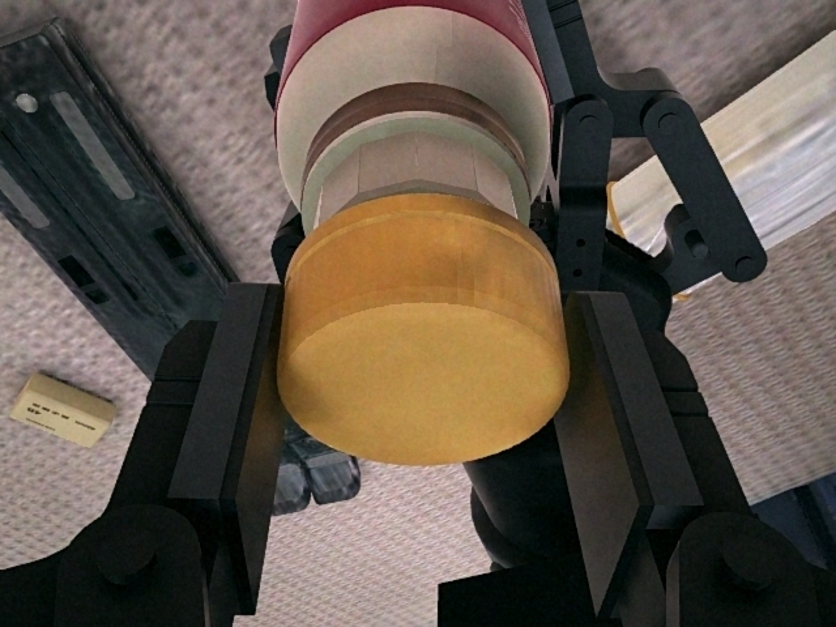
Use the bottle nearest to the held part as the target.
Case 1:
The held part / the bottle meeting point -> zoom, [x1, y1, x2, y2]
[230, 130, 650, 550]
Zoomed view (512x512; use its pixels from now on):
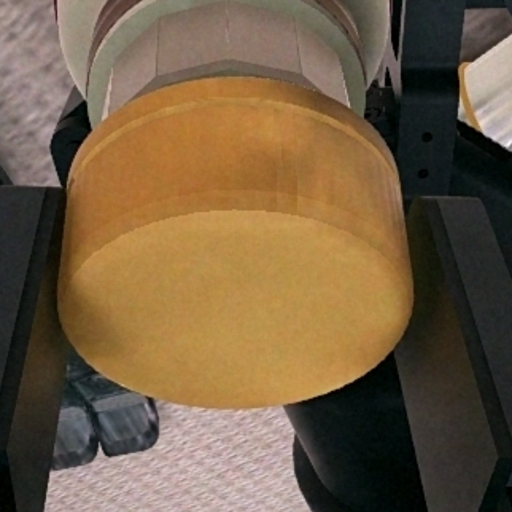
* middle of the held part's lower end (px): (233, 201)
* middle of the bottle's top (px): (228, 171)
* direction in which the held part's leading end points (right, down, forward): [-0.01, -0.76, 0.65]
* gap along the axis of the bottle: 7.7 mm
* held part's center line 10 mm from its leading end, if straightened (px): (235, 260)
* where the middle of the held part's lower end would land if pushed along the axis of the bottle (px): (231, 161)
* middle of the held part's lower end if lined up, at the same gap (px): (230, 211)
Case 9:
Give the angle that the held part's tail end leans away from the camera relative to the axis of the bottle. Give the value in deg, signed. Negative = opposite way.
+7
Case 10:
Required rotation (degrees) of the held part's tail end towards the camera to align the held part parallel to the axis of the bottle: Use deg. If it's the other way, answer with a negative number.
+7
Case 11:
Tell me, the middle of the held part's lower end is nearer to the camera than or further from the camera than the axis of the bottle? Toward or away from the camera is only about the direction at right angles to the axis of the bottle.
nearer
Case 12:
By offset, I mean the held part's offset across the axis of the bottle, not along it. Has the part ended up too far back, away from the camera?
No
